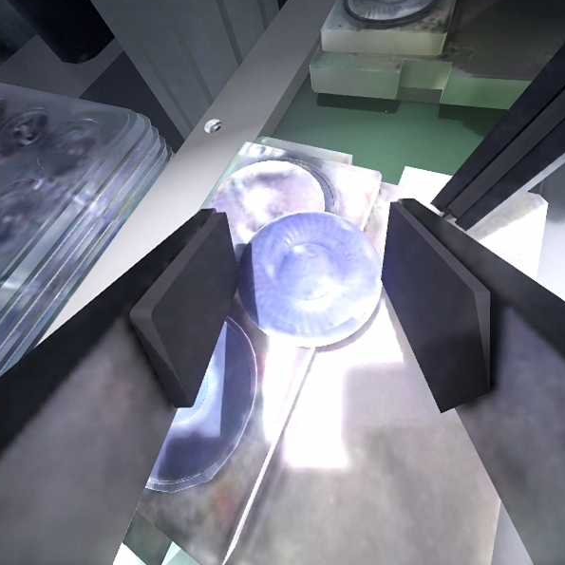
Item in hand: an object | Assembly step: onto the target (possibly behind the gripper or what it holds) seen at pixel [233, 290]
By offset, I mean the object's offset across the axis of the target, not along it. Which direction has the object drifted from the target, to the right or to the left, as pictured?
It has drifted to the right.
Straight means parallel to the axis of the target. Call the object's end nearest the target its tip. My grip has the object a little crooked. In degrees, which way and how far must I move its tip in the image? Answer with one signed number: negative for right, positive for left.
-5°
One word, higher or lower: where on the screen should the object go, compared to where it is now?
lower
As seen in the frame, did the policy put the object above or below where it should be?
Above
